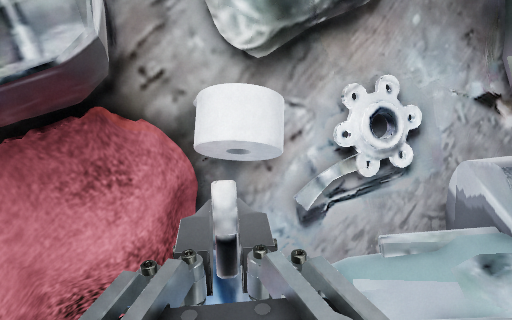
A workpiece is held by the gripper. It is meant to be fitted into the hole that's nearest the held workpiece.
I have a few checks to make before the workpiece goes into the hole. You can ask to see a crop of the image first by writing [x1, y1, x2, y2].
[160, 90, 350, 280]
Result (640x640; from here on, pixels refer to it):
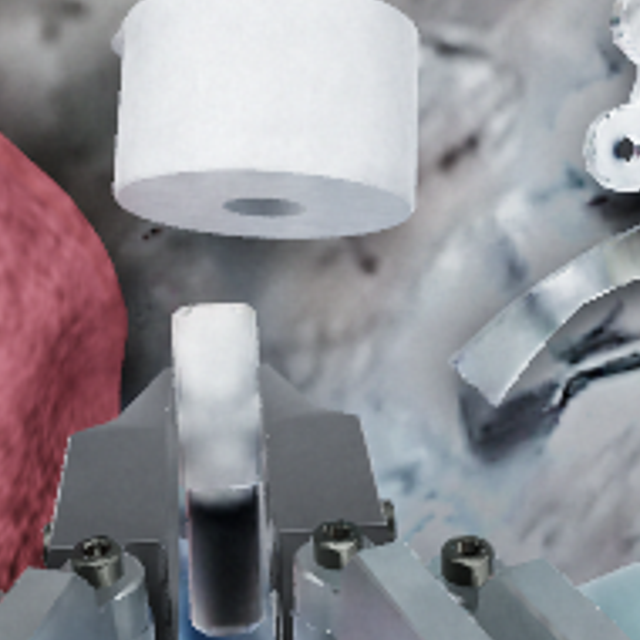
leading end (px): (213, 304)
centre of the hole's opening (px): (264, 207)
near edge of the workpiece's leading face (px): (213, 303)
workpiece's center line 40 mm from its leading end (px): (226, 569)
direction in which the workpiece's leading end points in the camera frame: [-0.05, -1.00, 0.07]
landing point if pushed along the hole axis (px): (219, 199)

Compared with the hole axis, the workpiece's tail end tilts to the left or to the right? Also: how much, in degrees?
right, 6°

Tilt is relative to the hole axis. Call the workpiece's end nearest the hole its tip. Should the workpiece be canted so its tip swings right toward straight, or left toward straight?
Right

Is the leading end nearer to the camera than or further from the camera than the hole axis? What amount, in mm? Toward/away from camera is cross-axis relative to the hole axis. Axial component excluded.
Unclear from this view: probably between 5.0 mm nearer and 5.0 mm further. A closer look or another angle would help.

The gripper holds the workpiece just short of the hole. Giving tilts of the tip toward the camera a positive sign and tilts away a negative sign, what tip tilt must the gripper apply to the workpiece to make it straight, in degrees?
-8°

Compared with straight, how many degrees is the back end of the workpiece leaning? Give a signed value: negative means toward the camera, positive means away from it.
+8°
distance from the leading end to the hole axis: 8.1 mm
